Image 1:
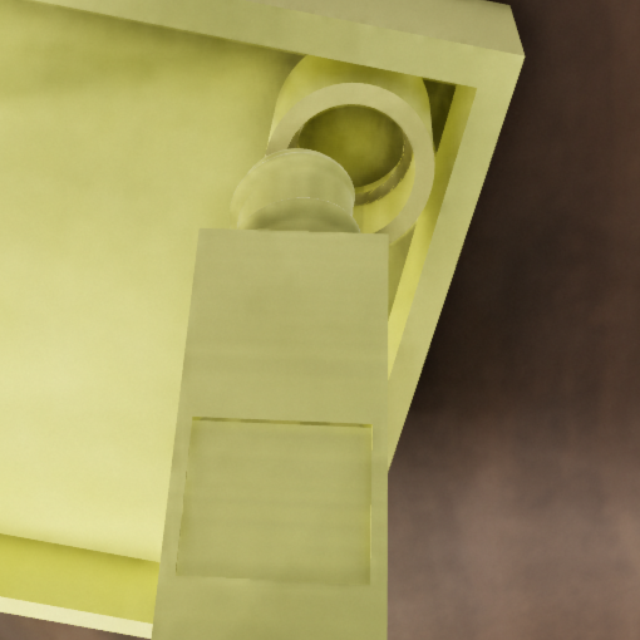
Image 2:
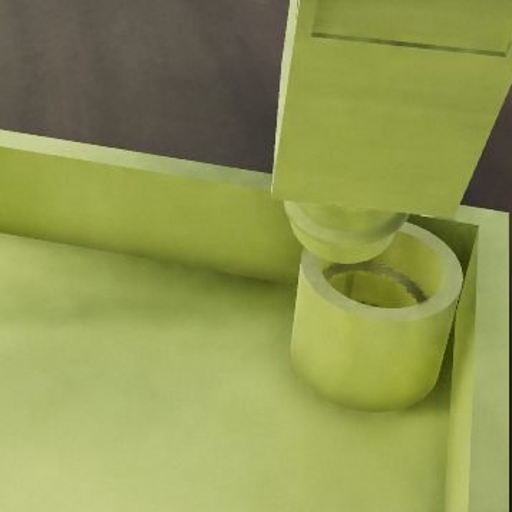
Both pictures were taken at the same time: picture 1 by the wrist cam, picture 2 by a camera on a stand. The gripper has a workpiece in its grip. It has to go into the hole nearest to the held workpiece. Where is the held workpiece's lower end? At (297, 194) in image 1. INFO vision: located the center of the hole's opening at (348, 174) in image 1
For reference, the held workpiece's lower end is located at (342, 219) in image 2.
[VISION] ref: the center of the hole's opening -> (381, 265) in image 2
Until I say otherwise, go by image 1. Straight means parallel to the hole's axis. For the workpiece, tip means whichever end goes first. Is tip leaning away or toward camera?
toward
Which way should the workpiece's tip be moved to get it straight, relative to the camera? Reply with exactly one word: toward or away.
away
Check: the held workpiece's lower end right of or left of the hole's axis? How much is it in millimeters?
Left, 8.9 mm
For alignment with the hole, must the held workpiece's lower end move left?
No
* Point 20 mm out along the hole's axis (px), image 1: (345, 221)
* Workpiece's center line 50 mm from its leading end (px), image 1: (284, 416)
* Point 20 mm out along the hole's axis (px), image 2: (397, 183)
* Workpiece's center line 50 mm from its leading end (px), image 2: (392, 31)
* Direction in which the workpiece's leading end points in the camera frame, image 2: [-0.07, 0.53, 0.85]
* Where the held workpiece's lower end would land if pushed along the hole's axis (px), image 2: (336, 261)
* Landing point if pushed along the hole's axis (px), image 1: (300, 171)
